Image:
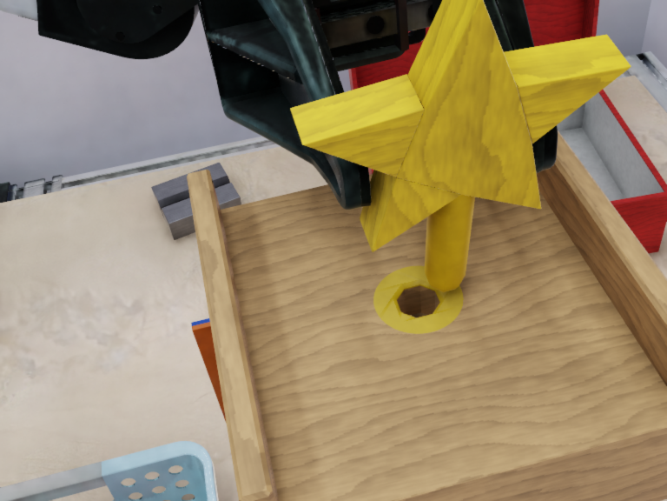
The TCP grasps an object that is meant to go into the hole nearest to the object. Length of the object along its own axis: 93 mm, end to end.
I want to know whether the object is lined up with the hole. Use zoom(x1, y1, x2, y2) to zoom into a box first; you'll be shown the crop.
zoom(370, 170, 570, 370)
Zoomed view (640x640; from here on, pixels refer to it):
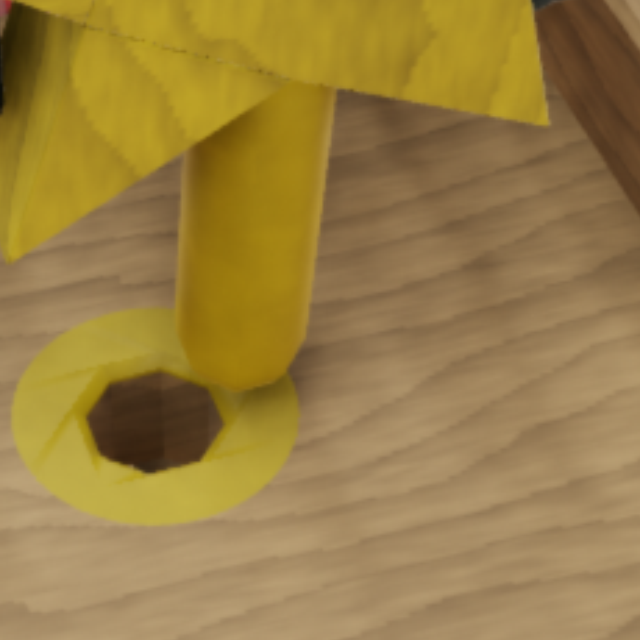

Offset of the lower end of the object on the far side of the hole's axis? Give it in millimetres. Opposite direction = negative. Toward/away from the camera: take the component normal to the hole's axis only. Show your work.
Bottom at (238, 352), hole at (154, 412)
Gap along the axis ≈ 3.4 mm
Pushed straight in, it lands at (238, 378)
Its miss has a component of 32.0 px farther from the camera
Scale that way ≈ 8.98 px/mm
Offset = 32.0 / 8.98 = 3.6 mm
So: 3.6

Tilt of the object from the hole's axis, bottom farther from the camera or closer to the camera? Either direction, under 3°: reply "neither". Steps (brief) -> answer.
Bottom at (238, 352)
30 mm back along its center line: (258, 123)
If it were straight, that would be at (236, 85)
The difference has a component of 36.2 px closer to the camera
At about 9.07 px/mm, that's 36.2 / 9.07 = 4.0 mm
Its top leans asin(4.0 / 30) = 8° that way, so its bottom points farther from the camera
So: Farther

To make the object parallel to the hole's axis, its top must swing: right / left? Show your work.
Bottom at (238, 352)
30 mm back along its center line: (258, 123)
If it were straight, that would be at (236, 85)
The difference has a component of 20.2 px right
At about 13.53 px/mm, that's 20.2 / 13.53 = 1.5 mm
Its top leans asin(1.5 / 30) = 3° that way, so its bottom points left
So: Left
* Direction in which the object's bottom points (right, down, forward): [0.06, 0.59, 0.80]
